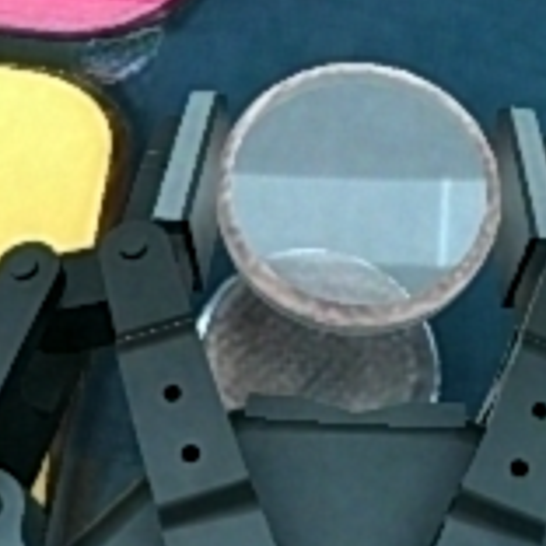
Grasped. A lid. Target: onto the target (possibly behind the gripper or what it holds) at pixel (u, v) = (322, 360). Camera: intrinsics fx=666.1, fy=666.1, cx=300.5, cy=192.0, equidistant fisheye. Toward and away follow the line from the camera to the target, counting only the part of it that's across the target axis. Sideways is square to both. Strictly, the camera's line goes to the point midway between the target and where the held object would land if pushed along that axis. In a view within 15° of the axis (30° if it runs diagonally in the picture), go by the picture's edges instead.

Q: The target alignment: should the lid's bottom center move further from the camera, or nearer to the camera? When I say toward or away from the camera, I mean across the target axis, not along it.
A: Nearer

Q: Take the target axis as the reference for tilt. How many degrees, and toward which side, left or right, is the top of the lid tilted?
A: 6.3 degrees, left

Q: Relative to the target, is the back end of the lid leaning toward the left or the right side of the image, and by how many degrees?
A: Toward the left side, 6.3 degrees

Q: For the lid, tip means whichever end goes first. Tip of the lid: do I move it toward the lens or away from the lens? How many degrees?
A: Toward the lens, 10.4°

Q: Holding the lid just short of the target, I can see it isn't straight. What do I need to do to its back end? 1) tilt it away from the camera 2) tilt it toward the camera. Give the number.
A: 1

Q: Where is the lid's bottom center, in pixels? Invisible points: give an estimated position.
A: [357, 199]

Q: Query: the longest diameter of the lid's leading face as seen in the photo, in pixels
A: 272 px

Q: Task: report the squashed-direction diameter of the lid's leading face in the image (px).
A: 250 px

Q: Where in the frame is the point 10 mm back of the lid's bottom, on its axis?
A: [359, 180]

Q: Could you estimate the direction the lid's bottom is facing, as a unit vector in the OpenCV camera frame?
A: [0.02, 0.41, 0.91]

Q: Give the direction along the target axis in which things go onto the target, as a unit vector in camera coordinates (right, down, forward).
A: [-0.16, 0.50, 0.85]

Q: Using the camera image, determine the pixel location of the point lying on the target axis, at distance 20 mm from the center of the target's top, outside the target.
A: [342, 331]

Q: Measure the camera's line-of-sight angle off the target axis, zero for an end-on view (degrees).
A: 19.4 degrees

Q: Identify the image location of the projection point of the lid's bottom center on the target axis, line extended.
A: [340, 334]

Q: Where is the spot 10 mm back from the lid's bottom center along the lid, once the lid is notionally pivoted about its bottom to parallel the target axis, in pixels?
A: [368, 175]

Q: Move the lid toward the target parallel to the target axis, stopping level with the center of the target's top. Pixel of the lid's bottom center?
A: [339, 237]
